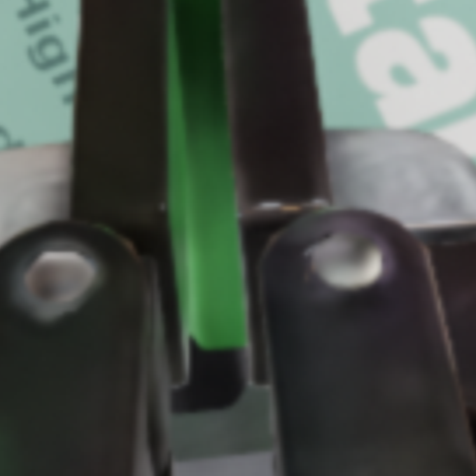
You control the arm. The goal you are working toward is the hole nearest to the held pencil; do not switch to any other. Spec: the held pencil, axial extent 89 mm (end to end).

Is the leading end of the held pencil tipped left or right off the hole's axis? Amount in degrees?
4.8° left
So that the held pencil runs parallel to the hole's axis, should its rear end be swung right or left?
left
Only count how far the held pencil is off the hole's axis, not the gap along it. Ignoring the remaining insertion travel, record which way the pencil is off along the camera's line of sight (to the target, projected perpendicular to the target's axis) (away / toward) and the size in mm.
Away, 2 mm
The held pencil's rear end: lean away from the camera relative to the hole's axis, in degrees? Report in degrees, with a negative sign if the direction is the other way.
0.0
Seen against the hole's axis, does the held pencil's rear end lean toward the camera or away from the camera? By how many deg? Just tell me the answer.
0.0°
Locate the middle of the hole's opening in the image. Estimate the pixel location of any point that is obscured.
(200, 369)
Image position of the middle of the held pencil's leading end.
(224, 322)
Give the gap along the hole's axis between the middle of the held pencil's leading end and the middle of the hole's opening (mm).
4
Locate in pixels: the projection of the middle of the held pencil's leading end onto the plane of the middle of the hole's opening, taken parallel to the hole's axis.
(230, 350)
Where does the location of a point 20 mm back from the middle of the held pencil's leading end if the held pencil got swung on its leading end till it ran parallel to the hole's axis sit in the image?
(195, 179)
